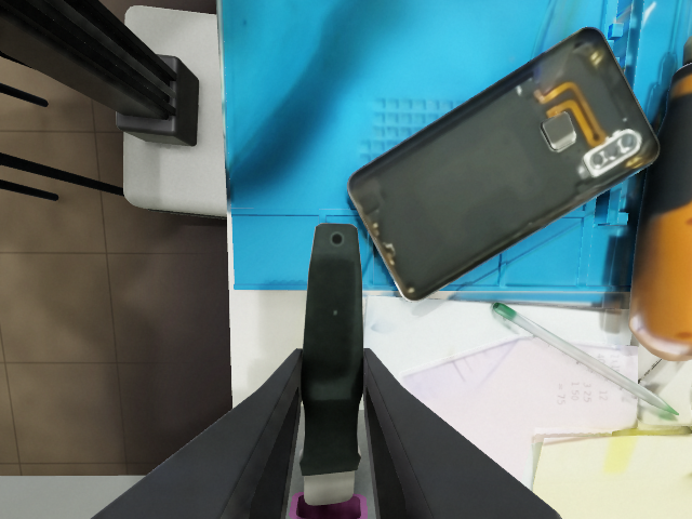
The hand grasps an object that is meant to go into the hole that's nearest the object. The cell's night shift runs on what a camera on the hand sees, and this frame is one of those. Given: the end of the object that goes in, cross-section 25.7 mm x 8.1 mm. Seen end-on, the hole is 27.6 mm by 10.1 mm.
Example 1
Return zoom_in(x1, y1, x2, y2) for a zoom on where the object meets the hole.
zoom_in(160, 219, 460, 519)
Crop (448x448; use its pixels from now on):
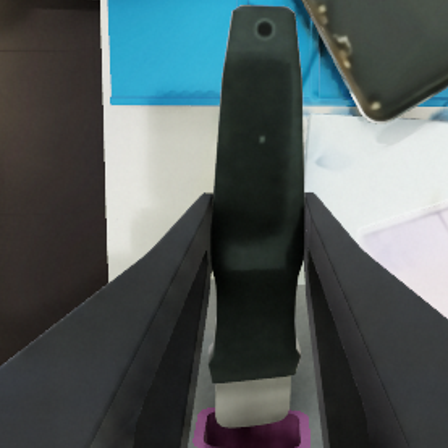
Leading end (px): (252, 425)
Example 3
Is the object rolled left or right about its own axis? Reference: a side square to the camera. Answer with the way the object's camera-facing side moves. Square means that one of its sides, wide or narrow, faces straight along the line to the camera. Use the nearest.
Right
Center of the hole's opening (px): (252, 429)
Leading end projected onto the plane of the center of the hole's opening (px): (252, 430)
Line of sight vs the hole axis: 40°
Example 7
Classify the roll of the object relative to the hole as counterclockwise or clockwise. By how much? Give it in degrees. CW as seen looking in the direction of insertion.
Counterclockwise, 8°
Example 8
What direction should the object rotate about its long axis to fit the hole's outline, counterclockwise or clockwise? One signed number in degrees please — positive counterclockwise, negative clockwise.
-8
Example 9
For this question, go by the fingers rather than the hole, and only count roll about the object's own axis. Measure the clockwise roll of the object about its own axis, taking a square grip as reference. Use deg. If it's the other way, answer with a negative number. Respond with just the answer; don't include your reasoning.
-6
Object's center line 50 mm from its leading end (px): (257, 262)
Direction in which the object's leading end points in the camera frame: [-0.03, 0.99, 0.10]
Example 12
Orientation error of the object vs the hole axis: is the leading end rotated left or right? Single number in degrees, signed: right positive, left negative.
1
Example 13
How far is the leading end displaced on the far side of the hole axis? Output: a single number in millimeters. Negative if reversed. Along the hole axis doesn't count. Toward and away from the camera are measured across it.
-0.4
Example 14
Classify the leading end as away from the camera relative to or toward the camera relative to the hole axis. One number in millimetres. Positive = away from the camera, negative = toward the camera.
-0.4
